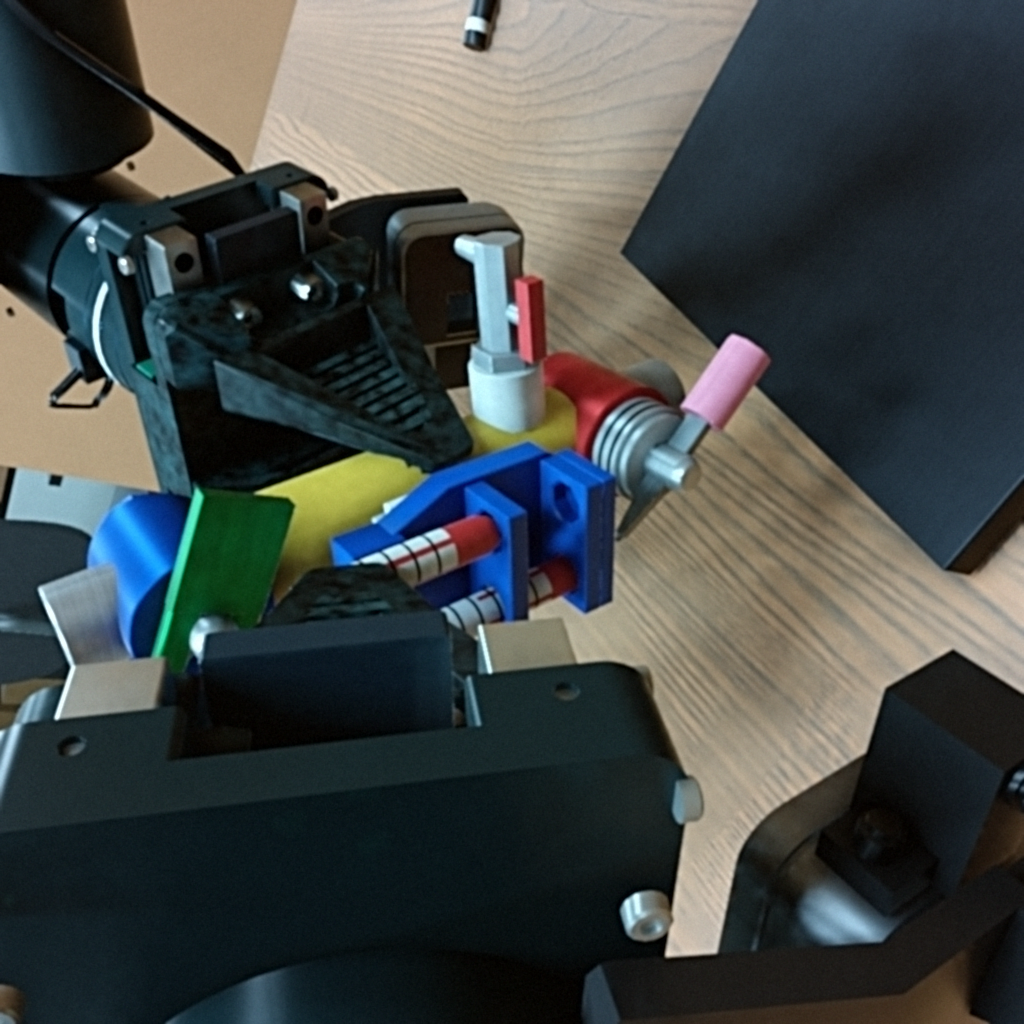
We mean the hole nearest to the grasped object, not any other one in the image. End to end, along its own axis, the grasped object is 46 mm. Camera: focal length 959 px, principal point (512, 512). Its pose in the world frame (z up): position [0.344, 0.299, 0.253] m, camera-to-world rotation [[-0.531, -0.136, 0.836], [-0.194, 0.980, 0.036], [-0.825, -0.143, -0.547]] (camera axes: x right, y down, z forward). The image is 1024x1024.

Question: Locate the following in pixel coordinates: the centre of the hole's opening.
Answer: (488, 532)

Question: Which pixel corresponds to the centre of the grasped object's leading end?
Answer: (491, 530)

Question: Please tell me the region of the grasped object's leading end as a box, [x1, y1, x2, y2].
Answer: [481, 513, 502, 547]

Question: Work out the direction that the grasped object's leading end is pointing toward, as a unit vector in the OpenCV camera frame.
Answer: [0.79, -0.32, 0.52]

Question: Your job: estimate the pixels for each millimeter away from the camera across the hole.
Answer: 2.0

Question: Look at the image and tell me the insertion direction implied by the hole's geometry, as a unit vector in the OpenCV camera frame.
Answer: [0.82, -0.33, 0.47]

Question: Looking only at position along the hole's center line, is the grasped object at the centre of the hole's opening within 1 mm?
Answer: Yes

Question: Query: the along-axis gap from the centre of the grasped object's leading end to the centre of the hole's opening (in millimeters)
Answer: 1

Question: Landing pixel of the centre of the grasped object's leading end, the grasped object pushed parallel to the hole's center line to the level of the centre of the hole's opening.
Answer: (494, 529)

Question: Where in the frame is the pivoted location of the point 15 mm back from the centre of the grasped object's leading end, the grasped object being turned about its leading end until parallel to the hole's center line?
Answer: (432, 554)

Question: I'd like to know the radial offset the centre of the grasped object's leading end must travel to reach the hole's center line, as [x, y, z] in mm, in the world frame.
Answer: [2.8, 1.0, -0.5]

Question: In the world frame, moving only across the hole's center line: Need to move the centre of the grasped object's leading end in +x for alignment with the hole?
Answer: Yes

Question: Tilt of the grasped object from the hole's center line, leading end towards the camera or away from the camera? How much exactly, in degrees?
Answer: 3 deg away

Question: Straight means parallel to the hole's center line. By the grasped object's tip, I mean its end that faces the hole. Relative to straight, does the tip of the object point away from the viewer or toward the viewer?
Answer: away

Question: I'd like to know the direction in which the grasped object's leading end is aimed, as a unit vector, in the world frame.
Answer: [0.06, -0.45, -0.89]

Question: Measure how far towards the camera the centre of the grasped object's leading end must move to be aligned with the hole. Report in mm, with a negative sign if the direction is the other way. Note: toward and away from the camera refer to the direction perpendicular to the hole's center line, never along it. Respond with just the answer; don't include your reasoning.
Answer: -3

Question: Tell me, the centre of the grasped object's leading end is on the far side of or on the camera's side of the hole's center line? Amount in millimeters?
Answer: 3 mm to the camera's side
